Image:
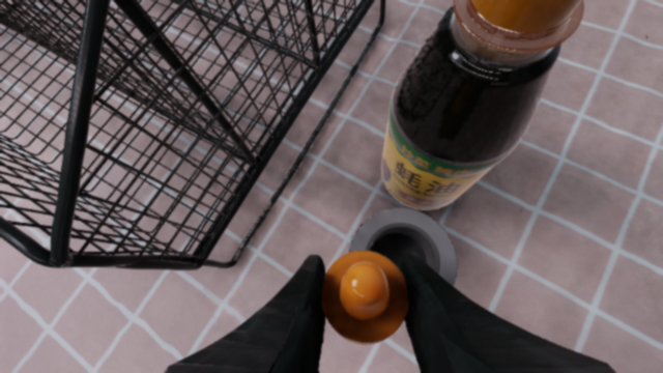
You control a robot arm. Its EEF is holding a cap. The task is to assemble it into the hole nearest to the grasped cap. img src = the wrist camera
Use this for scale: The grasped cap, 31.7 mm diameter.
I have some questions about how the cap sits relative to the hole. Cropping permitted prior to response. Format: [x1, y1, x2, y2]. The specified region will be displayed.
[230, 123, 480, 373]
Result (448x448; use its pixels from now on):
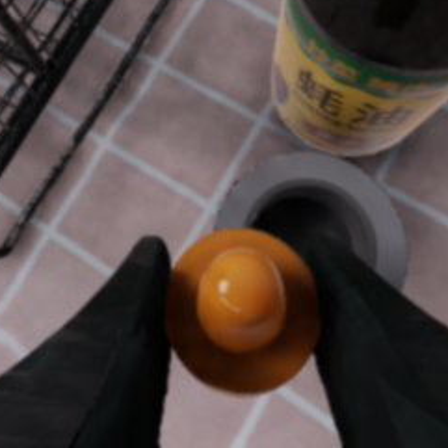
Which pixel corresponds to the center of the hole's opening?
[308, 244]
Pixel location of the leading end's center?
[239, 315]
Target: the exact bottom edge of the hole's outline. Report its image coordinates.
[312, 307]
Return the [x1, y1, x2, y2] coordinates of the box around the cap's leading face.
[168, 243, 313, 396]
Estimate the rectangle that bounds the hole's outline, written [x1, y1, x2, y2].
[249, 185, 369, 307]
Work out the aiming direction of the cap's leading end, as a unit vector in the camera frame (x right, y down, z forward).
[0.09, 0.44, 0.89]
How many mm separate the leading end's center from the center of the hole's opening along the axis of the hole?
Can't tell exactly from nearly end-on: roughly 23 to 39 mm. A side view would settle it.
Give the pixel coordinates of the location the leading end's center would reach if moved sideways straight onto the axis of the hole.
[322, 238]
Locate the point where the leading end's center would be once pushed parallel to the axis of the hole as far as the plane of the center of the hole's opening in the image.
[239, 308]
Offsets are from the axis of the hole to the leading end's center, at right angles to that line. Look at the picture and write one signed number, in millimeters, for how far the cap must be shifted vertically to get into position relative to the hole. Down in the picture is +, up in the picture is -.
-16.5 mm
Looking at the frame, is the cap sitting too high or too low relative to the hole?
Too low
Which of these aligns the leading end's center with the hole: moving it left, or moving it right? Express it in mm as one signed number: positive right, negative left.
19.2
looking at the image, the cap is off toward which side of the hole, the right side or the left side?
the left side
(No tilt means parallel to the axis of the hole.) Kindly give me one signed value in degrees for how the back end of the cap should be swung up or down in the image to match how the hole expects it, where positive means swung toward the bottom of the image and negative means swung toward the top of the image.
+9°
